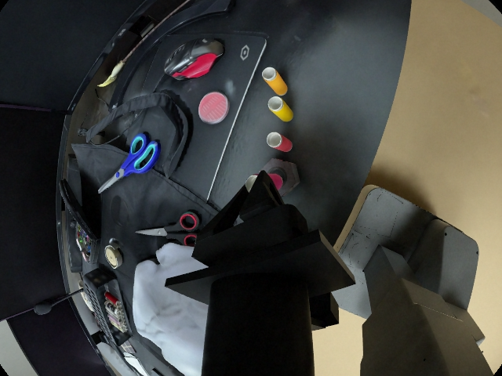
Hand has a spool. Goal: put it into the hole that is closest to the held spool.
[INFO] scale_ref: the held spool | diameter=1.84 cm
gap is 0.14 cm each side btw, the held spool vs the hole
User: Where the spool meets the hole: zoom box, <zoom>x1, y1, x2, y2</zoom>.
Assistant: <zoom>230, 140, 330, 240</zoom>
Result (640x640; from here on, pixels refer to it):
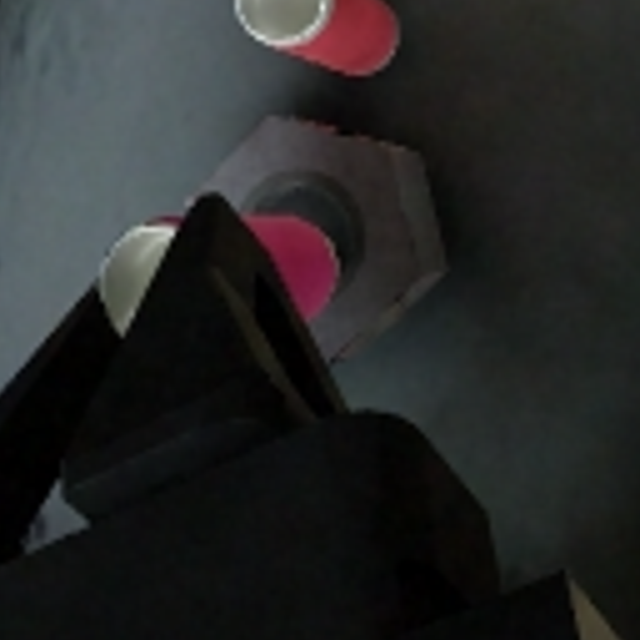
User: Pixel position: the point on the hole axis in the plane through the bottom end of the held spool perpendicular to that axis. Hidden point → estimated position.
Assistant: [258, 242]
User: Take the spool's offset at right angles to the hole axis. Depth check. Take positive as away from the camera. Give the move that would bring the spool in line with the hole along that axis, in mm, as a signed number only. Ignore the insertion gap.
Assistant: +5.3
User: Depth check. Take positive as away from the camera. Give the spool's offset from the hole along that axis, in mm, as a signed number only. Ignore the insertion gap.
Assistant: -5.3
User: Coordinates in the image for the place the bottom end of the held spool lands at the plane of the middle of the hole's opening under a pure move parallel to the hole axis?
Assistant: [328, 263]
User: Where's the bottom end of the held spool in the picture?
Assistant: [291, 269]
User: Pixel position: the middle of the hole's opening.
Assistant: [298, 238]
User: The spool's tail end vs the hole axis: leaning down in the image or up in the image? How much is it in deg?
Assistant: Unclear from this view: probably between 10.0° up and 33.0° down. A closer look or another angle would help.
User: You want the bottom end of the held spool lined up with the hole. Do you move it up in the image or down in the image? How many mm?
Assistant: 5.3 mm up
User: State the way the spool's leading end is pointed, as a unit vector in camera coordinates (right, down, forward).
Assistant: [0.42, -0.07, 0.90]
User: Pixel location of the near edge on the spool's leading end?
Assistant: [338, 264]
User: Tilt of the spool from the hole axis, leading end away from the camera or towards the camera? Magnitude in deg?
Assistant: Can't tell exactly from this view: probably between 11.0° towards and 32.0° away. I'd look again from closer, or from another side.
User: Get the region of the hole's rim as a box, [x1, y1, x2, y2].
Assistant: [245, 182, 352, 294]
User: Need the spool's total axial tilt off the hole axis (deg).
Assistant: 1.7
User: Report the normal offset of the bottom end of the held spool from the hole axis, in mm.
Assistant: 7.5
